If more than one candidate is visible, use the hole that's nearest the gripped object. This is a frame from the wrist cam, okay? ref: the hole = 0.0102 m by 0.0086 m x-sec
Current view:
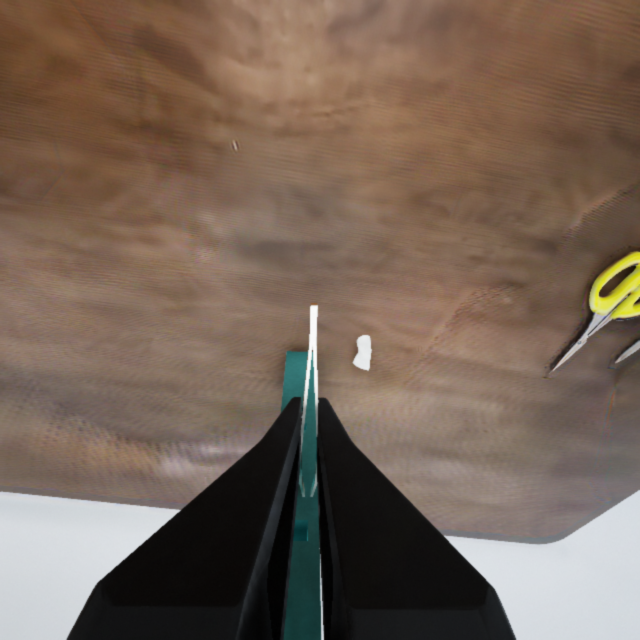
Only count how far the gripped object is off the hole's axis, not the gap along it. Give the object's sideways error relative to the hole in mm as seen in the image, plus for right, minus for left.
+4.1 mm
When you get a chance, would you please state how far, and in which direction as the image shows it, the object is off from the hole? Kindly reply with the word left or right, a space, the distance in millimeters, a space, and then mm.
right 4.1 mm
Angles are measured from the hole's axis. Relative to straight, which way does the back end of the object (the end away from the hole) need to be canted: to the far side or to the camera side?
Camera side
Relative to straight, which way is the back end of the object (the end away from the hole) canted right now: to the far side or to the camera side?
Far side
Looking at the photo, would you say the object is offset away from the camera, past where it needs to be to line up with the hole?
Yes
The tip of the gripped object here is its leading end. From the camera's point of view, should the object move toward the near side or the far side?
Toward the near side.
